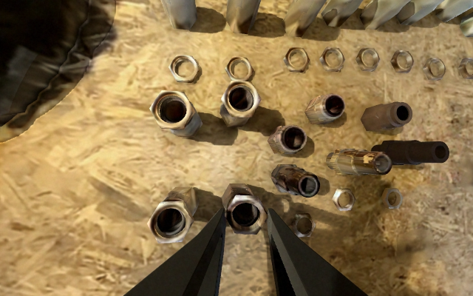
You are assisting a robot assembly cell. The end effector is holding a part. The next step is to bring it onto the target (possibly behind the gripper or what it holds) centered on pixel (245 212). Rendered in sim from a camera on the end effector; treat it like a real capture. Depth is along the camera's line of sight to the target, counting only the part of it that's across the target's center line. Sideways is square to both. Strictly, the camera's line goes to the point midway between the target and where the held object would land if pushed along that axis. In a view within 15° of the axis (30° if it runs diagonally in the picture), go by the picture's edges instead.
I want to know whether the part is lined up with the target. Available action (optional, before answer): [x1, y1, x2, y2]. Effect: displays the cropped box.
[190, 170, 290, 270]
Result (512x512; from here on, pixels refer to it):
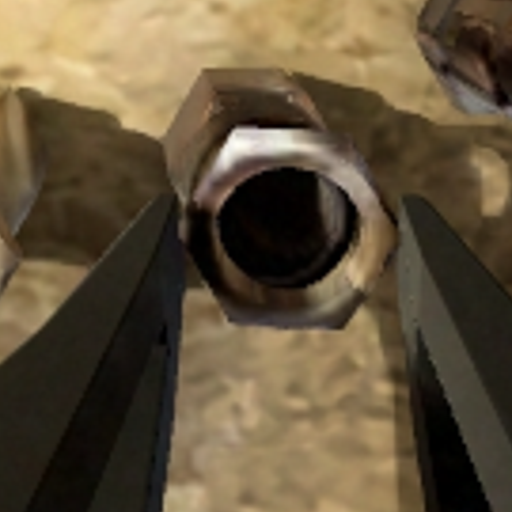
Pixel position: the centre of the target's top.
(283, 216)
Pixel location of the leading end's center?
(289, 221)
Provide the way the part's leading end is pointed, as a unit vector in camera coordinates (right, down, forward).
[0.06, -0.12, 0.99]
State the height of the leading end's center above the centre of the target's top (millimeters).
6.3 mm
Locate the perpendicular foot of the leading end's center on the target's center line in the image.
(292, 234)
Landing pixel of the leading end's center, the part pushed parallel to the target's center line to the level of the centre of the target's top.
(280, 205)
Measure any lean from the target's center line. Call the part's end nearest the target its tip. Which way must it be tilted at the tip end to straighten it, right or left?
left
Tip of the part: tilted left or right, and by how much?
Right by 13.9°
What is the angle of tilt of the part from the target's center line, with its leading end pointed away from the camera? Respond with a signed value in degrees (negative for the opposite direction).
-3.3
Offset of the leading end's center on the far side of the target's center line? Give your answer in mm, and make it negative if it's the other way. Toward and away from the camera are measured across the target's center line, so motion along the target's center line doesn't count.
-1.6
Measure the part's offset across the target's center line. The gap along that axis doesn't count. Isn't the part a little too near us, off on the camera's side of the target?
Yes
